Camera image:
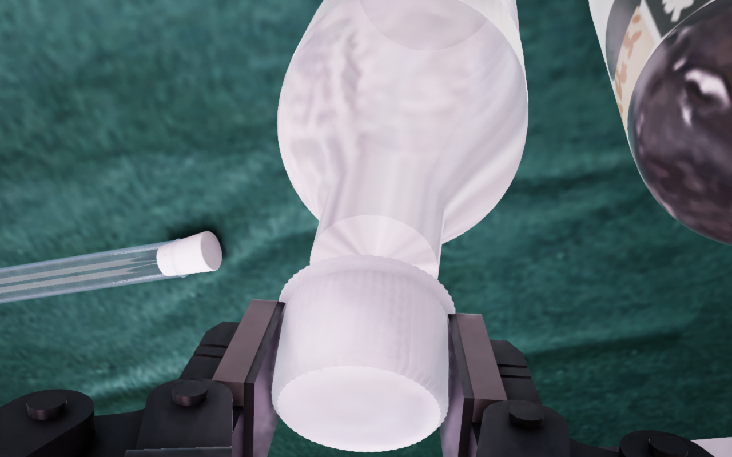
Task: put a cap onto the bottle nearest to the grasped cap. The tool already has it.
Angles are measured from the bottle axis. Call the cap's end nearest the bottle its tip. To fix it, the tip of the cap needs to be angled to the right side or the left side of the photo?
It needs to be angled to the right side.

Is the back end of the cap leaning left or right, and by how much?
Right, 4.6°

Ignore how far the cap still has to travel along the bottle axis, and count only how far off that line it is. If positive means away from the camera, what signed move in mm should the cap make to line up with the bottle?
-4.6 mm

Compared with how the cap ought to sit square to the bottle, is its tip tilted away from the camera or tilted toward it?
Toward it

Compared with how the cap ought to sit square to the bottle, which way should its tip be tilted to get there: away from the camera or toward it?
Away from the camera
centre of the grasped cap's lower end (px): (366, 313)
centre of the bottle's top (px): (373, 269)
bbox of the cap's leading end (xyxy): [278, 254, 455, 363]
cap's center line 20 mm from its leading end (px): (359, 402)
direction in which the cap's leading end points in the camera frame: [0.07, -0.72, 0.69]
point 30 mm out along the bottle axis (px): (353, 376)
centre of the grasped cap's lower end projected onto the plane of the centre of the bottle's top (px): (371, 287)
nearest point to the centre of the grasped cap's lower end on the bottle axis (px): (368, 295)
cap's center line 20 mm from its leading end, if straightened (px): (352, 387)
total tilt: 12.1°
